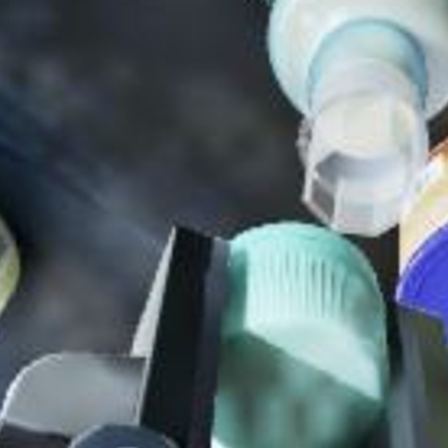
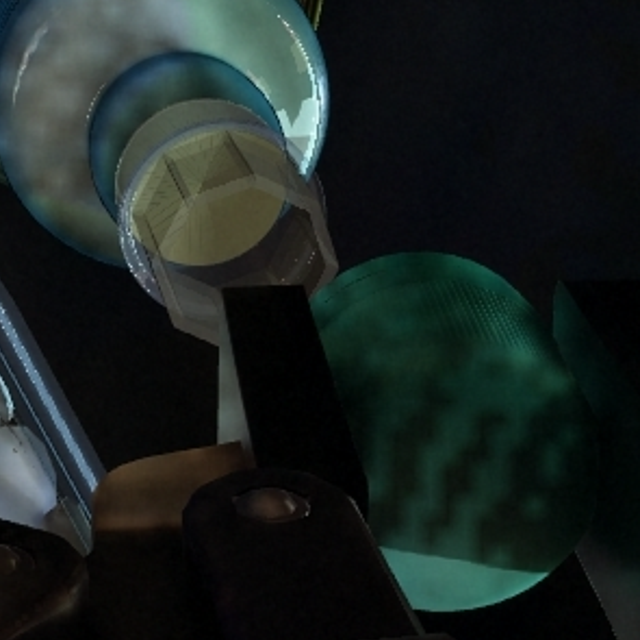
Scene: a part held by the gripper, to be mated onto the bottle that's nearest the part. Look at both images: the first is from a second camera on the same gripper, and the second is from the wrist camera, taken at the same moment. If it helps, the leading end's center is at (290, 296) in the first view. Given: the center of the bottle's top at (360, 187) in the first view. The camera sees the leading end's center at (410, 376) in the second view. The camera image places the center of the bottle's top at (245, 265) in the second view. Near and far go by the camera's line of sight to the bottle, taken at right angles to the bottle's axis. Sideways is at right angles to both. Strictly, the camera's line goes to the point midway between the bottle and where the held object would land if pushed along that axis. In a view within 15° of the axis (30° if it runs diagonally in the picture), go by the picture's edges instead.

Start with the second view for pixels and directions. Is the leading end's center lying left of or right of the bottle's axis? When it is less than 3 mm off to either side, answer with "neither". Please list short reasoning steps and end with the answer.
Leading end at (410, 376), bottle at (245, 265)
Gap along the axis ≈ 34.9 mm
Pushed straight on, it lands at (327, 251)
Its miss has a component of 77.6 px right
Scale that way ≈ 9.19 px/mm
Offset = 77.6 / 9.19 = 8.4 mm
So: Right
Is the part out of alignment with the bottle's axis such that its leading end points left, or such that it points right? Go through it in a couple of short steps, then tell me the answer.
Leading end at (410, 376)
20 mm back along its center line: (454, 480)
If it were straight, that would be at (473, 471)
The difference has a component of 21.7 px left
At about 12.2 px/mm, that's 21.7 / 12.2 = 1.8 mm
Its rear end leans asin(1.8 / 20) = 5° that way, so its leading end points right
So: Right
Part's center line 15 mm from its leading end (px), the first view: (289, 367)
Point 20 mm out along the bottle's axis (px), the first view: (356, 253)
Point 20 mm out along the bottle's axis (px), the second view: (281, 333)
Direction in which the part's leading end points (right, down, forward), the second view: [-0.03, -0.36, 0.93]
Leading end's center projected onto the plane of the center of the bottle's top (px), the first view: (309, 173)
